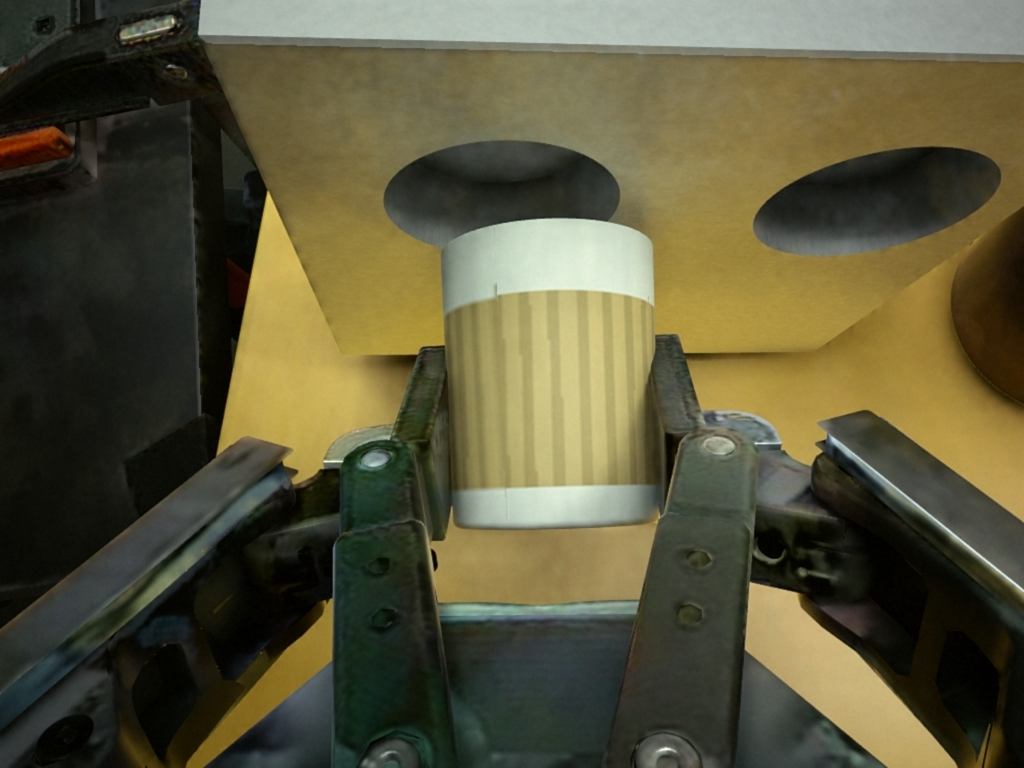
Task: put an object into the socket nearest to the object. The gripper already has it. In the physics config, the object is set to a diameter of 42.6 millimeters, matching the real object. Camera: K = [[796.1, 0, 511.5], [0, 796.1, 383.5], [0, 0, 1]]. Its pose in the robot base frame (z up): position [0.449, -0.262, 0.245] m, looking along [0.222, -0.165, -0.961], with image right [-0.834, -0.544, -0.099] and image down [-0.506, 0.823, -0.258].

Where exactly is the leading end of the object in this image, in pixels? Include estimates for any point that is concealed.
(546, 255)
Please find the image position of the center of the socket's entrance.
(502, 205)
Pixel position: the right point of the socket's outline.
(619, 200)
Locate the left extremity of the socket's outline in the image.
(385, 210)
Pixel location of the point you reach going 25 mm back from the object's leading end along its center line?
(550, 376)
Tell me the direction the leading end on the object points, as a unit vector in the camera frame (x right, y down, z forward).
[-0.03, -0.99, 0.14]
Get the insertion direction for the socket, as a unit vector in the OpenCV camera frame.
[-0.03, -0.96, 0.26]
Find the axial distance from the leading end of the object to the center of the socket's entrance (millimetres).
4
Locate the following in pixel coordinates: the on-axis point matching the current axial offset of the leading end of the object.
(502, 226)
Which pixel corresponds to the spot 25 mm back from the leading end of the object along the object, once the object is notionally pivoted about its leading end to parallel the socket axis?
(551, 373)
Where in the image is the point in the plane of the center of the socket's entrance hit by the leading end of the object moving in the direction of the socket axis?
(545, 235)
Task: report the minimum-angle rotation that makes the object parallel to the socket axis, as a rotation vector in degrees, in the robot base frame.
[6, 4, 1]
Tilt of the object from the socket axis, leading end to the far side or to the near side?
Near side
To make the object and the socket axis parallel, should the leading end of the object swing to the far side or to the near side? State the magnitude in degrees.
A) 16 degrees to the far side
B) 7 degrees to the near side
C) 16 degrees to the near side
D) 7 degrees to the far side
D
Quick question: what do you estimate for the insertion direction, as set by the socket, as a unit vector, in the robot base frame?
[0.57, -0.82, 0.00]
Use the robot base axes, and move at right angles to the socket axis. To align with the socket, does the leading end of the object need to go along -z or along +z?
+z
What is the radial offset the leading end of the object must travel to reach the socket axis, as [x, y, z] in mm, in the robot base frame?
[6.0, 4.2, 14.2]
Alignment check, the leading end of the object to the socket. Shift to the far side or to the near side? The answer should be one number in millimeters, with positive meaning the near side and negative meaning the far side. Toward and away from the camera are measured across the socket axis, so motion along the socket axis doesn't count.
14
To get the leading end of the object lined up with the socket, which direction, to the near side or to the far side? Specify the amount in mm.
14 mm to the near side
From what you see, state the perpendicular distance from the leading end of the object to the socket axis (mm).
16
